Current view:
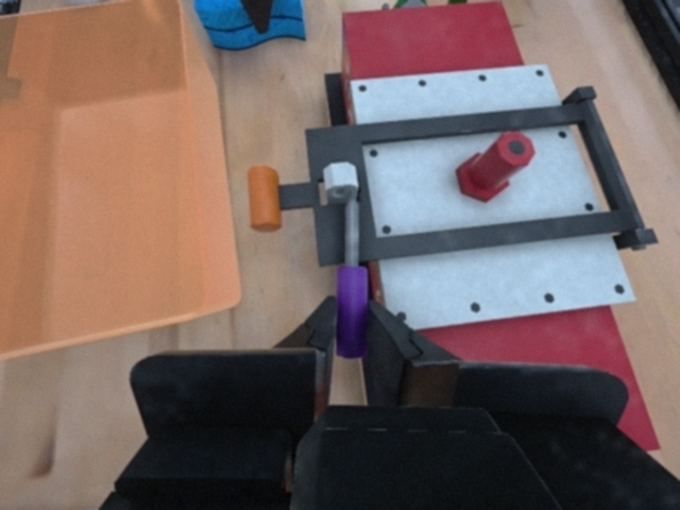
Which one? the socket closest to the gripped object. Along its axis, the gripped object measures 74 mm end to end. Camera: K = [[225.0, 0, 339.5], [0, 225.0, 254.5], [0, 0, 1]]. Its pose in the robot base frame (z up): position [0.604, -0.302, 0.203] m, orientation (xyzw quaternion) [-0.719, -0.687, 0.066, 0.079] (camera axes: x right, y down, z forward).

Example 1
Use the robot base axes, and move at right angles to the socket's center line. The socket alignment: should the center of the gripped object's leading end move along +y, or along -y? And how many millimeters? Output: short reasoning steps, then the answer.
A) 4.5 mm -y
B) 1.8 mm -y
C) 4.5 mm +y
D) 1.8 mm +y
Move right ≈ -4.7 mm, along [-0.07, 0.99, 0.11]
Move farther from the camera ≈ 1.7 mm, along [-0.02, 0.11, -0.99]
y: -4.7 × 0.99 + 1.7 × 0.11 = -4.5 mm
Answer: A

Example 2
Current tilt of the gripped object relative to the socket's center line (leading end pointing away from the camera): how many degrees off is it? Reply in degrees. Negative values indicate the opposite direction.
-3

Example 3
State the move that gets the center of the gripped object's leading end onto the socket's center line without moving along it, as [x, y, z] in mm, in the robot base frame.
[0.3, -4.5, -2.2]

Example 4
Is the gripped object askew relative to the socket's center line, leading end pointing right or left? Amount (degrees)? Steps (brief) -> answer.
Leading end at (352, 198)
50 mm back along its center line: (351, 301)
If it were straight, that would be at (366, 300)
The difference has a component of 15.2 px left
At about 2.17 px/mm, that's 15.2 / 2.17 = 7.0 mm
Its back end leans asin(7.0 / 50) = 8° that way, so its leading end points right
Answer: 8 degrees right

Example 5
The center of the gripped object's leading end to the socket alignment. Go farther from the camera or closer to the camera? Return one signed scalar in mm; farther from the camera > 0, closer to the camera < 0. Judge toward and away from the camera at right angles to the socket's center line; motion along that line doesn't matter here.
1.7

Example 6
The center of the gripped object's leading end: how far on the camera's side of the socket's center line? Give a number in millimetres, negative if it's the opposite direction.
1.7

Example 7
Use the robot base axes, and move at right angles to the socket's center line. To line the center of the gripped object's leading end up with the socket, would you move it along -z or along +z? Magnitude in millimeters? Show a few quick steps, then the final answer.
Move right ≈ -4.7 mm, along [-0.07, 0.99, 0.11]
Move farther from the camera ≈ 1.7 mm, along [-0.02, 0.11, -0.99]
z: -4.7 × 0.11 + 1.7 × -0.99 = -2.2 mm
Answer: 2.2 mm -z

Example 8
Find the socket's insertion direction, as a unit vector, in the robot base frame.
[-1.00, -0.07, 0.01]

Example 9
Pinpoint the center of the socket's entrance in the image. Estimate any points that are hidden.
(341, 192)

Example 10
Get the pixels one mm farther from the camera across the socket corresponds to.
0.9

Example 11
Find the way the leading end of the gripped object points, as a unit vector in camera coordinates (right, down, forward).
[0.01, -0.99, 0.13]

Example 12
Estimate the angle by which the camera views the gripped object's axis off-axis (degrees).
69

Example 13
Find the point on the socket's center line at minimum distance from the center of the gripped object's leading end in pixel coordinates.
(343, 201)

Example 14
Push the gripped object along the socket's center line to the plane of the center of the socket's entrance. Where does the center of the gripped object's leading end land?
(350, 190)
